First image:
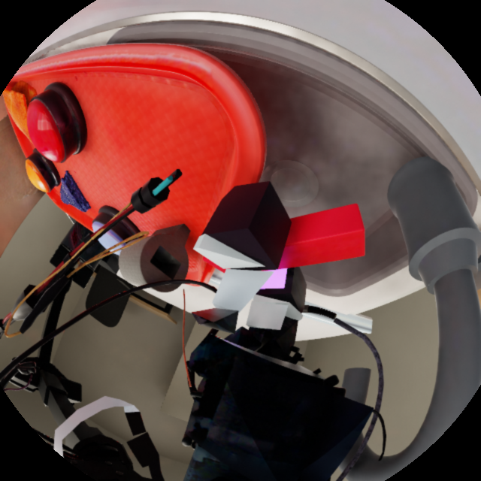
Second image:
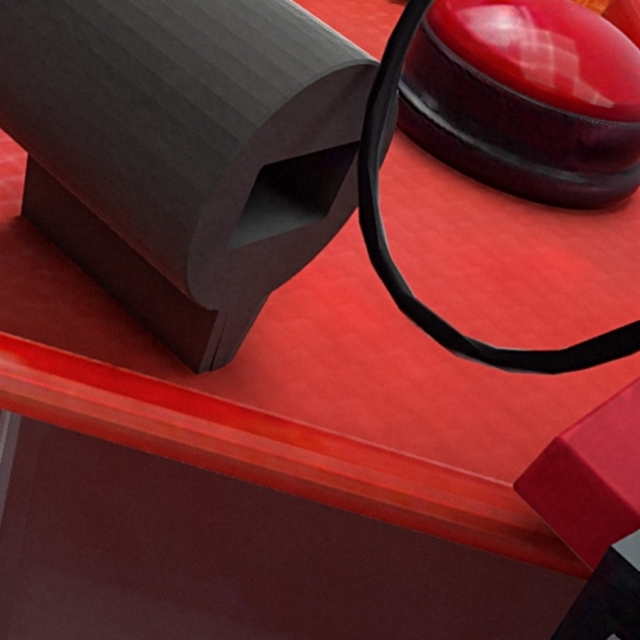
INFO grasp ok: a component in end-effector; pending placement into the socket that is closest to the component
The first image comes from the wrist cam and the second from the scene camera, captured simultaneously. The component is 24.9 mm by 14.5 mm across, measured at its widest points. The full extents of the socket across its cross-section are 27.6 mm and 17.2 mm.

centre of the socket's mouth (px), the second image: (295, 194)
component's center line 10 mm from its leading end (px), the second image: (628, 475)
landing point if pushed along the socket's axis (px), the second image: (298, 202)
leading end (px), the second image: (579, 426)
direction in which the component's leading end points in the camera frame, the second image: [-0.61, -0.71, 0.35]
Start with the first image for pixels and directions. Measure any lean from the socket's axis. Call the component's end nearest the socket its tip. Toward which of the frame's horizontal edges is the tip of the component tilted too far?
Toward the bottom edge
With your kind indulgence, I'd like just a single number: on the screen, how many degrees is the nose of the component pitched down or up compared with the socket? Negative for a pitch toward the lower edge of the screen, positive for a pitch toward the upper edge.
-6°
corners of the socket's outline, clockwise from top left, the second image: (261, 165), (363, 139), (325, 219), (225, 251)
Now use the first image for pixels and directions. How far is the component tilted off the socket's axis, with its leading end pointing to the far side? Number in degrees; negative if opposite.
-4
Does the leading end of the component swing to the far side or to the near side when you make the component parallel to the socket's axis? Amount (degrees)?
4° to the far side
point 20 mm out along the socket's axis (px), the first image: (179, 263)
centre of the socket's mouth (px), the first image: (166, 262)
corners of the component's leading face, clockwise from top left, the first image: (206, 238), (230, 255), (227, 275), (201, 260)
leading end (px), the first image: (217, 257)
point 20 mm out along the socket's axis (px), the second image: (381, 262)
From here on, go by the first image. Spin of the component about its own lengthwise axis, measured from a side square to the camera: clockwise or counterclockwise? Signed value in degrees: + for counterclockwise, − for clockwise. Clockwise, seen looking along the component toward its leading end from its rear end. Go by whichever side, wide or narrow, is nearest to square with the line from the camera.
-31
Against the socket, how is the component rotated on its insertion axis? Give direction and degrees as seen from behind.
Anticlockwise 11°
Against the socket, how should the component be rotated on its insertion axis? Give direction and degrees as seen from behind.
Clockwise 11°
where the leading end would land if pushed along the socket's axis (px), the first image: (165, 259)
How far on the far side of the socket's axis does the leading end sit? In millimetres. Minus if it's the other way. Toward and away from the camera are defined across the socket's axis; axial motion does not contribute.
-0.5
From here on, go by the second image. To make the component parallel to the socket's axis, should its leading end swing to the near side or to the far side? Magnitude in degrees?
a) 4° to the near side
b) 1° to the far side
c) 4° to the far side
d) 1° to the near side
c
